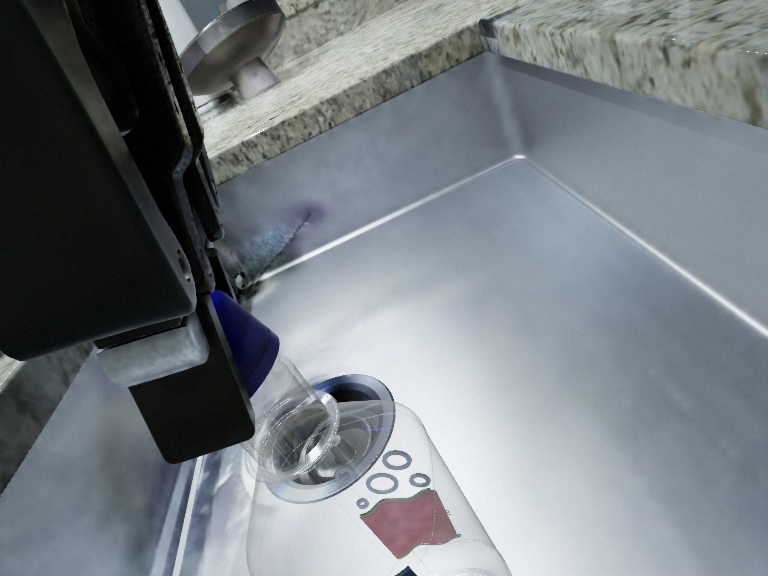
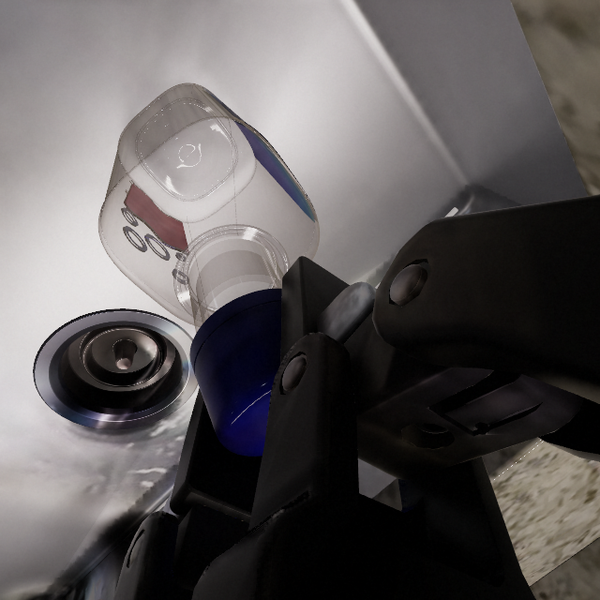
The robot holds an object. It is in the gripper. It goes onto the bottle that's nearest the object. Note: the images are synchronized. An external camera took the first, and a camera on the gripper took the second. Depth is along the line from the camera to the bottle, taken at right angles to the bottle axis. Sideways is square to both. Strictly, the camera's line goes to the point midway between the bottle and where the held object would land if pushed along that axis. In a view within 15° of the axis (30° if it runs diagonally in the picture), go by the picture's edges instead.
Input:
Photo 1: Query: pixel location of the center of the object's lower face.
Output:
(239, 378)

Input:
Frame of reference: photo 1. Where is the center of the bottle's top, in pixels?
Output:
(254, 388)

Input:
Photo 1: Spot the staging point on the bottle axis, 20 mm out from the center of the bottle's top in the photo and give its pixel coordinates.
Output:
(211, 338)

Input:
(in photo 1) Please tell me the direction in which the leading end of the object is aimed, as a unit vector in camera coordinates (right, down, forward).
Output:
[0.62, 0.65, 0.43]

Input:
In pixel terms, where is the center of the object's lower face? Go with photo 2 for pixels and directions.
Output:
(256, 339)

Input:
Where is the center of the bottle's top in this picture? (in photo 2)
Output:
(249, 321)

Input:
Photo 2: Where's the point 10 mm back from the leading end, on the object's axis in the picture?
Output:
(272, 371)

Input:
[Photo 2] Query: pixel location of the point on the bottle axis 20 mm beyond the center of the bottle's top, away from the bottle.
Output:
(269, 377)

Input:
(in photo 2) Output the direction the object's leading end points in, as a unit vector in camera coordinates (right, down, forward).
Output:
[-0.42, -0.65, 0.63]

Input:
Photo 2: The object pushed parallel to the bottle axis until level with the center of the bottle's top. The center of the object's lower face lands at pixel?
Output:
(252, 328)

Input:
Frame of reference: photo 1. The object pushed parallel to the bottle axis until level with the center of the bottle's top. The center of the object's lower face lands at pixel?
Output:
(248, 388)

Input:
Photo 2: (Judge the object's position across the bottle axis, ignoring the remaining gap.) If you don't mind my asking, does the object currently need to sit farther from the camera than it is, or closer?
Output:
closer

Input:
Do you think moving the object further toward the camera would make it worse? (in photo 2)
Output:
No

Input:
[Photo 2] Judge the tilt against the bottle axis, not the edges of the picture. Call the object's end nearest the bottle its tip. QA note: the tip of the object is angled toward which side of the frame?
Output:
Left

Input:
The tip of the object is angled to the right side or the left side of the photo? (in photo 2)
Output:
It is angled to the left side.

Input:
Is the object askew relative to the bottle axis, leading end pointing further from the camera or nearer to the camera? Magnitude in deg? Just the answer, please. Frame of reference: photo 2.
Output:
nearer, 14°

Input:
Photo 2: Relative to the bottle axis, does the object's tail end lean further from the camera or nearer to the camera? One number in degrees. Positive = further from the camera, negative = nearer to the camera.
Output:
14

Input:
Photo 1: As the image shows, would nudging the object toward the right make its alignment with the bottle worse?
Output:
No

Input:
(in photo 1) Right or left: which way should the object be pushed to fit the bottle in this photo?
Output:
It should be pushed to the right.

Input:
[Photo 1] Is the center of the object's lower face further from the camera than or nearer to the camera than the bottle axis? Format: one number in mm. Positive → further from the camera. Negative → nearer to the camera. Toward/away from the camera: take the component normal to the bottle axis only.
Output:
2.0

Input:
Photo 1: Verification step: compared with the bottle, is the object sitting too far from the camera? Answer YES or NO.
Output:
YES
